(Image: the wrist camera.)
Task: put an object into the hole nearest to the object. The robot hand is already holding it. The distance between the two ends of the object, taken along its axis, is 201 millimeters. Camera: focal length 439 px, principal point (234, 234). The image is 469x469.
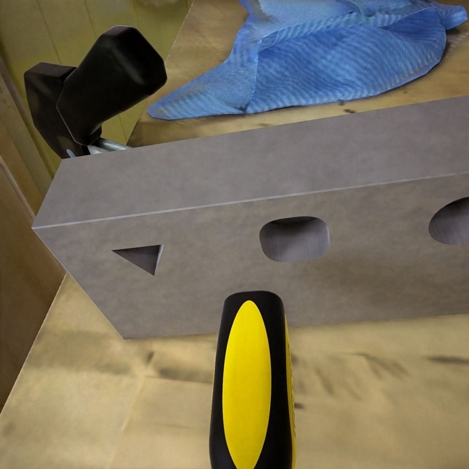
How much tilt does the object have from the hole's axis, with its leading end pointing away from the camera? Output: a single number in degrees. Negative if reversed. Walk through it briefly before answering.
If it were straight, the object would be seen about 57° from end-on
It's seen about 61° from end-on
Its back end leans 61 - 57 = 4° away from the camera, so its leading end points toward the camera
Answer: -4
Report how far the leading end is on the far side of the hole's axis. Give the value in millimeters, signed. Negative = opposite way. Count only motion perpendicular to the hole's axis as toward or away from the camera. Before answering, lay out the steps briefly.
Leading end at (254, 300), hole at (294, 240)
Gap along the axis ≈ 25.7 mm
Pushed straight in, it lands at (254, 248)
Its miss has a component of 6.9 px away from the camera
Scale that way ≈ 1.53 px/mm
Offset = 6.9 / 1.53 = 4.5 mm
Answer: 4.5
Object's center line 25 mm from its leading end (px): (254, 363)
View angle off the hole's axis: 50°
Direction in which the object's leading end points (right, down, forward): [0.04, -0.79, 0.61]
